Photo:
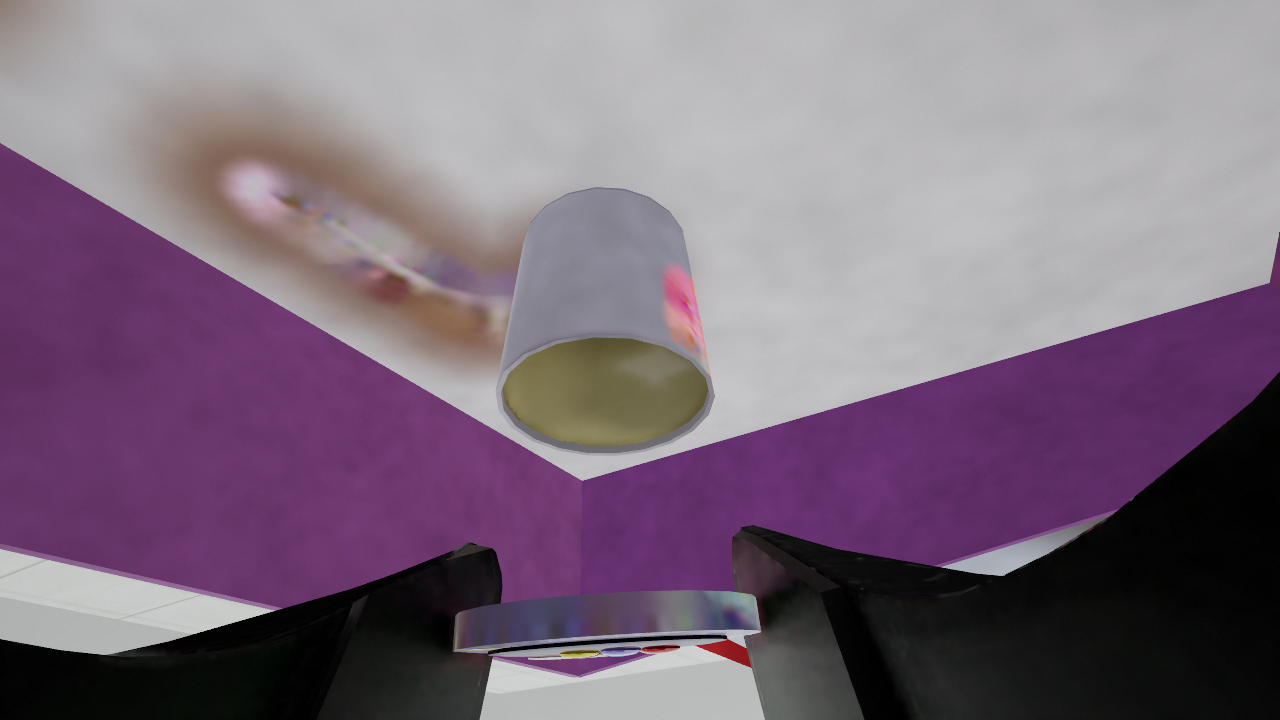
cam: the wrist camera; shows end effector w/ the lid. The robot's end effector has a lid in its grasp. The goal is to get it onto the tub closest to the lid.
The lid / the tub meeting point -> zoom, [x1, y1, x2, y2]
[350, 250, 820, 720]
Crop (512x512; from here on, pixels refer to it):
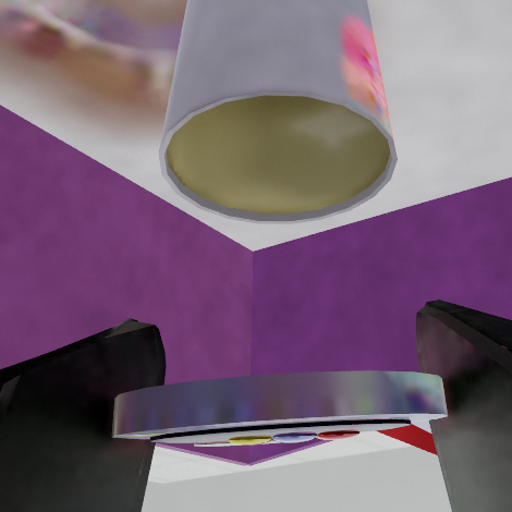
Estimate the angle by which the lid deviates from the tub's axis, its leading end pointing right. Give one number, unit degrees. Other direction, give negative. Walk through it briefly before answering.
Leading end at (281, 391)
10 mm back along its center line: (283, 467)
If it were straight, that would be at (281, 466)
The difference has a component of 2.1 px right
At about 7.11 px/mm, that's 2.1 / 7.11 = 0.3 mm
Its rear end leans asin(0.3 / 10) = 2° that way, so its leading end points left
=> -2
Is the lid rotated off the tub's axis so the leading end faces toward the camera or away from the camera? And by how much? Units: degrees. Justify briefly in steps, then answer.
If it were straight, the lid would be seen about 75° from end-on
It's seen about 85° from end-on
Its rear end leans 85 - 75 = 10° away from the camera, so its leading end points toward the camera
=> 10 degrees toward
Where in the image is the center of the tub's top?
(279, 167)
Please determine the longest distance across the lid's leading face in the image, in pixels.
327
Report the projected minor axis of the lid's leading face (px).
30
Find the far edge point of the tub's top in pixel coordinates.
(279, 205)
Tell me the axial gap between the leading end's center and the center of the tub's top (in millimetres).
39.9
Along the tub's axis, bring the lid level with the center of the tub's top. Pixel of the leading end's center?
(279, 167)
